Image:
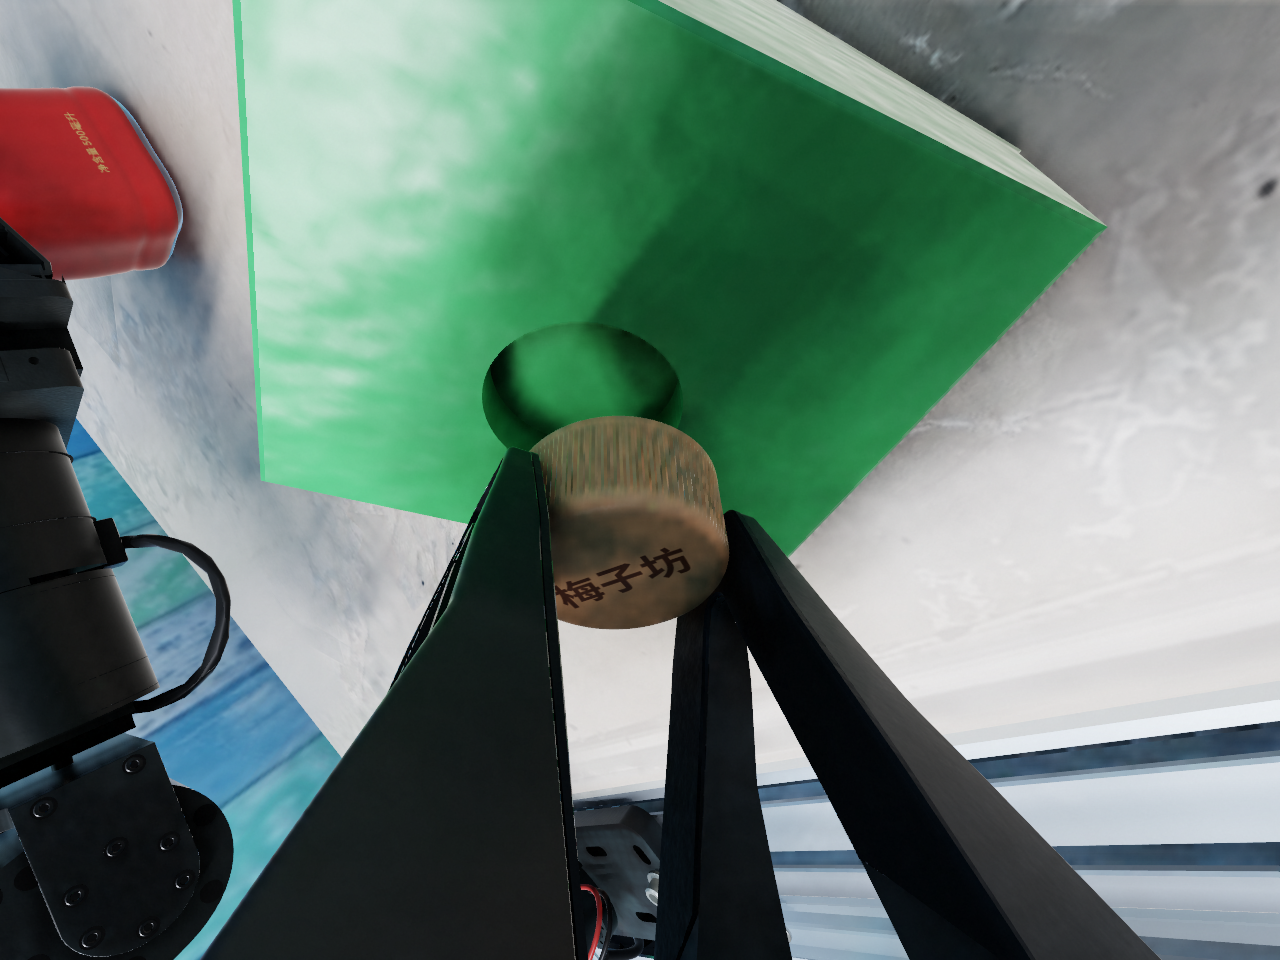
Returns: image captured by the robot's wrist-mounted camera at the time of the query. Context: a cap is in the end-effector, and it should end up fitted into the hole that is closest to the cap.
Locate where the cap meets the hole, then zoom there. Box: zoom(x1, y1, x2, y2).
zoom(380, 270, 860, 750)
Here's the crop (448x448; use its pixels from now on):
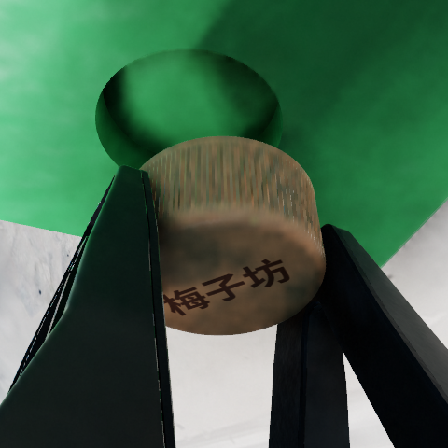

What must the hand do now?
Move the cap 0.54 cm to the left and 0.32 cm nearer to the camera. Then guide it straight in.

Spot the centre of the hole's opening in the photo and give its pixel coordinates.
(190, 129)

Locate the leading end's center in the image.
(221, 207)

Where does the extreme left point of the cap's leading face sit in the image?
(126, 207)

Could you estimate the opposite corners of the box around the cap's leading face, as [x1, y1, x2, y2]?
[126, 134, 314, 265]

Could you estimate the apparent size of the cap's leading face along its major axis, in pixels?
188 px

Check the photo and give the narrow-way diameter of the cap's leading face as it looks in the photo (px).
130 px

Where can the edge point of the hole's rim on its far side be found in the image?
(190, 192)

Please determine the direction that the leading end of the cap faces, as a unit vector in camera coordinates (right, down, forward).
[-0.05, -0.71, 0.70]

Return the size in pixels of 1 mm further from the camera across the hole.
4.4

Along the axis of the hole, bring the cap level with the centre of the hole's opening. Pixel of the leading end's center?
(220, 143)

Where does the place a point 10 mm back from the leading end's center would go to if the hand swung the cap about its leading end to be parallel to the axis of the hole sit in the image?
(221, 257)
